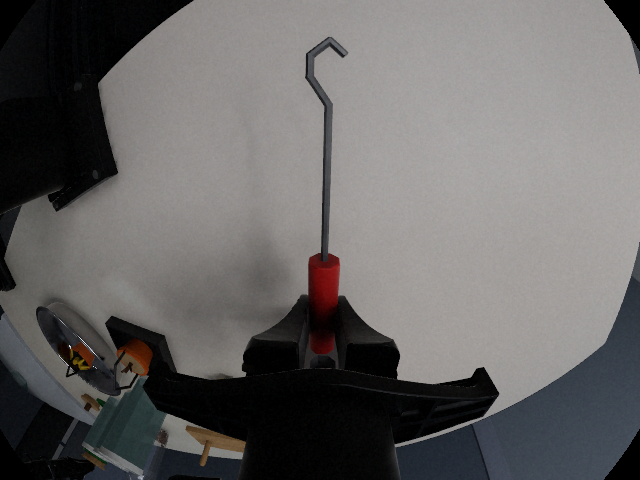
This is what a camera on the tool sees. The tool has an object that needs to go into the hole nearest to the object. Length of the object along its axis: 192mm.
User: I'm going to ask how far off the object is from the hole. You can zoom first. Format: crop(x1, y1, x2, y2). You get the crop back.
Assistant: crop(260, 280, 380, 400)
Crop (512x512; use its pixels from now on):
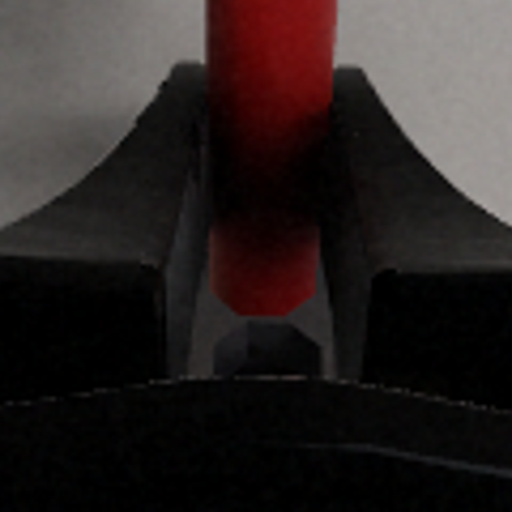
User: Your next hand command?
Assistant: Shift the object 2.0 mm right and 2.5 mm closer to the camera. Then slide it straight in.
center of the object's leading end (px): (262, 280)
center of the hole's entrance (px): (268, 362)
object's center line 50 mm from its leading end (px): (270, 56)
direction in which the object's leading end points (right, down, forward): [-0.02, 0.90, 0.44]
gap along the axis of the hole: 20.4 mm
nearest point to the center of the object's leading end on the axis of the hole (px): (273, 291)
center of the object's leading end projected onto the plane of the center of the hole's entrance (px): (257, 351)
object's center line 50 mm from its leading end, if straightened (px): (276, 51)
